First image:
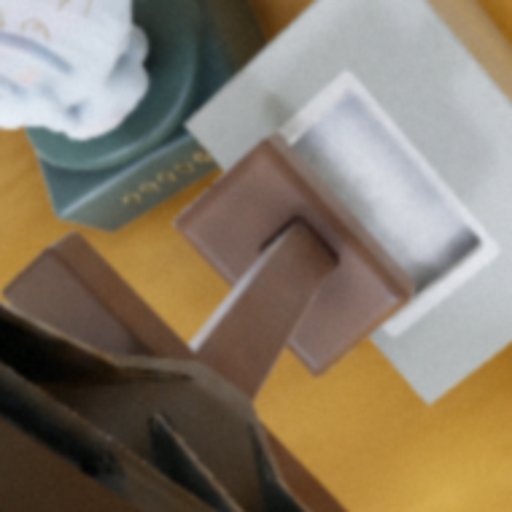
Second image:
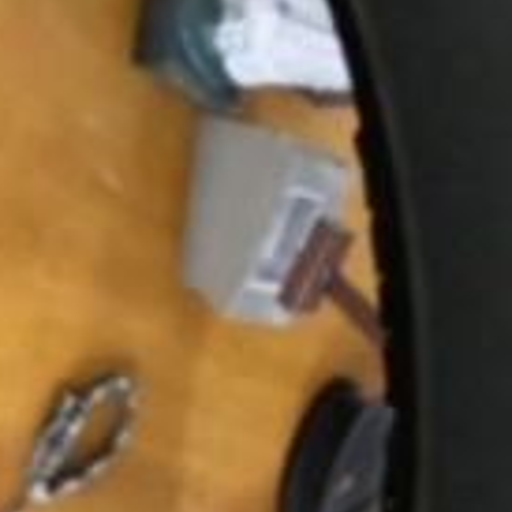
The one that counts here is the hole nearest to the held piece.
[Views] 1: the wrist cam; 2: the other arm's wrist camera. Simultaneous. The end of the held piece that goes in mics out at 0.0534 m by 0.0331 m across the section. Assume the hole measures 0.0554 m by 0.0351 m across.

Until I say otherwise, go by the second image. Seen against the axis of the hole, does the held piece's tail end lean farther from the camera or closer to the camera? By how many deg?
Farther, 4°
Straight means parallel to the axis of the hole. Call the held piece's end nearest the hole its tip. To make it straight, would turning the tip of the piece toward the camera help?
No
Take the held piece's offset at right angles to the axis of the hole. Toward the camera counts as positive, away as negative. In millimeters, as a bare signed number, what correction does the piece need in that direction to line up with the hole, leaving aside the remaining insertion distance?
-14
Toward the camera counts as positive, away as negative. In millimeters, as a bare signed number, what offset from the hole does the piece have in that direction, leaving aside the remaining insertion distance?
14
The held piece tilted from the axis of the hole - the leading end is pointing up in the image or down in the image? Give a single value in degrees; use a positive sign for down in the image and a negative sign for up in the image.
-2
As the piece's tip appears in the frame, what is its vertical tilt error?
Tip tilted up
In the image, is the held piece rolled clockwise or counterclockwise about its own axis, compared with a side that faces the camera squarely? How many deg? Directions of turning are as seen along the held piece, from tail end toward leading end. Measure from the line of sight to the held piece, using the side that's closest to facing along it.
Counterclockwise, 16°
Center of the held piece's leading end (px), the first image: [301, 249]
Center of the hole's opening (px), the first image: [370, 207]
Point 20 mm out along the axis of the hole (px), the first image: [353, 223]
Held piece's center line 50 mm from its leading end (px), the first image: [257, 303]
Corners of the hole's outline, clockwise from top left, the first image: [257, 169], [350, 86], [485, 245], [390, 323]
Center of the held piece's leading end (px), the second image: [307, 259]
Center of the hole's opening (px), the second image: [286, 240]
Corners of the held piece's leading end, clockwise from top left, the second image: [316, 214], [340, 219], [298, 300], [273, 299]
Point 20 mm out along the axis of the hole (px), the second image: [309, 261]
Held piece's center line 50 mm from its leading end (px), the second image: [366, 318]
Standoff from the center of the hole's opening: 26 mm
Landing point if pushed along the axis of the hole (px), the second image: [278, 232]
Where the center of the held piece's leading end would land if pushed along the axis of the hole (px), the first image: [327, 226]
